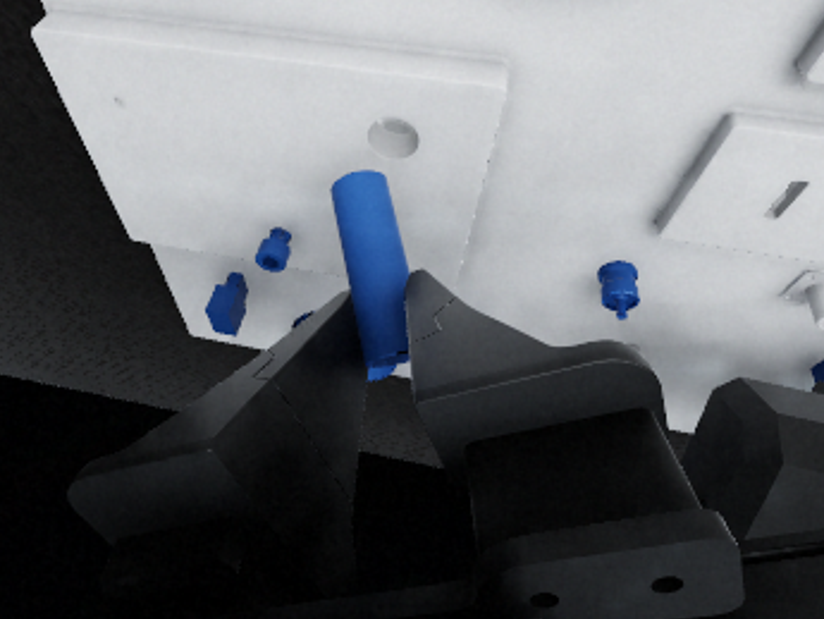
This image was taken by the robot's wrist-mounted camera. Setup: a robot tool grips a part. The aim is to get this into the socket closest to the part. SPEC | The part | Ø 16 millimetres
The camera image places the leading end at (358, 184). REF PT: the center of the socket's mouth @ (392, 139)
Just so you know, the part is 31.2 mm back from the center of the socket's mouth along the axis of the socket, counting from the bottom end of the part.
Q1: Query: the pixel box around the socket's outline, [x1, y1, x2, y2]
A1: [367, 118, 418, 159]
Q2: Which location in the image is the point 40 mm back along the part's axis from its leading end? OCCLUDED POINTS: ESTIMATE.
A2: (389, 323)
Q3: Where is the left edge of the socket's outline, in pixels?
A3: (367, 132)
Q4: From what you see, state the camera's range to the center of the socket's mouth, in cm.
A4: 18.1 cm
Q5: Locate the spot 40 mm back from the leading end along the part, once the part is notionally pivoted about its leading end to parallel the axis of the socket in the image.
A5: (323, 303)
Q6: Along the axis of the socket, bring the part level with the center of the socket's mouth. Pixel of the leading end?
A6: (378, 115)
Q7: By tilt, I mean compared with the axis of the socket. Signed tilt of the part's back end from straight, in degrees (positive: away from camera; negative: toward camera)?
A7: +14°
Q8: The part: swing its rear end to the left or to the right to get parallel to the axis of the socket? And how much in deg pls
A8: Left, 25 deg
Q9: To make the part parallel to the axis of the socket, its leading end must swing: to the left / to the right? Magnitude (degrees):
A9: Right, 25 deg
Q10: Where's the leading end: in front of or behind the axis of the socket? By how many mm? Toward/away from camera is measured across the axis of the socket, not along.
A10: In front, 8.0 mm
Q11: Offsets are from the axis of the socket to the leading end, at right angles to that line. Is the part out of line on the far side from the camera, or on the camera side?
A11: On the camera side, 8.0 mm.
